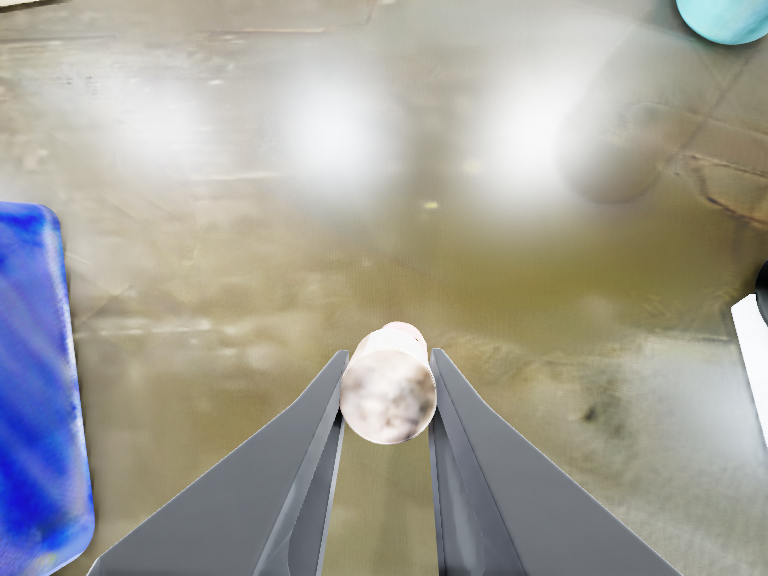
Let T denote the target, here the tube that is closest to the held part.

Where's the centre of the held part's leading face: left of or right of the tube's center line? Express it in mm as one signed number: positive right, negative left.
-5.3

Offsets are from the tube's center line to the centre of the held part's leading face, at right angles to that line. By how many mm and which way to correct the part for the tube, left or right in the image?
5.3 mm right

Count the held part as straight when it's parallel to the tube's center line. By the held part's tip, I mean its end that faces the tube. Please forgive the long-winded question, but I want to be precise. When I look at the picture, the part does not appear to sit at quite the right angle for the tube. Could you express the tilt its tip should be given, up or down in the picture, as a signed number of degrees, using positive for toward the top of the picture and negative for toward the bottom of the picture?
-7°

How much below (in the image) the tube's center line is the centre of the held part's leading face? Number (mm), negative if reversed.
2.1

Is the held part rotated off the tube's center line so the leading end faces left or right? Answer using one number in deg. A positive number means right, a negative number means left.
1

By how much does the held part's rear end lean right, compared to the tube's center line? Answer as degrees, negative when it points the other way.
-1

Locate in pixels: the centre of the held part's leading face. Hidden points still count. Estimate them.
x=389, y=364

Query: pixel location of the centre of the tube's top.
x=402, y=354

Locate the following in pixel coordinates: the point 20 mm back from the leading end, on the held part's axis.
x=388, y=379

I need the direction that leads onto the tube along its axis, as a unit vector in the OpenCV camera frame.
[0.01, 0.09, 1.00]

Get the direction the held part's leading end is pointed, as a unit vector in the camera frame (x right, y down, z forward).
[0.03, -0.03, 1.00]

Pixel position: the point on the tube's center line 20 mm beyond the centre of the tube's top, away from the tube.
x=405, y=360

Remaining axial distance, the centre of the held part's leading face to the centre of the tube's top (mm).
Hard to tell from nearly end-on: roughly 1 to 17 mm. A side view would help.

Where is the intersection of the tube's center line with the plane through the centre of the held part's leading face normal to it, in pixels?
x=404, y=358

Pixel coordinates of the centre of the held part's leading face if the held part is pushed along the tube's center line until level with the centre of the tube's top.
x=389, y=360

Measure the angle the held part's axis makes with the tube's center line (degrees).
7
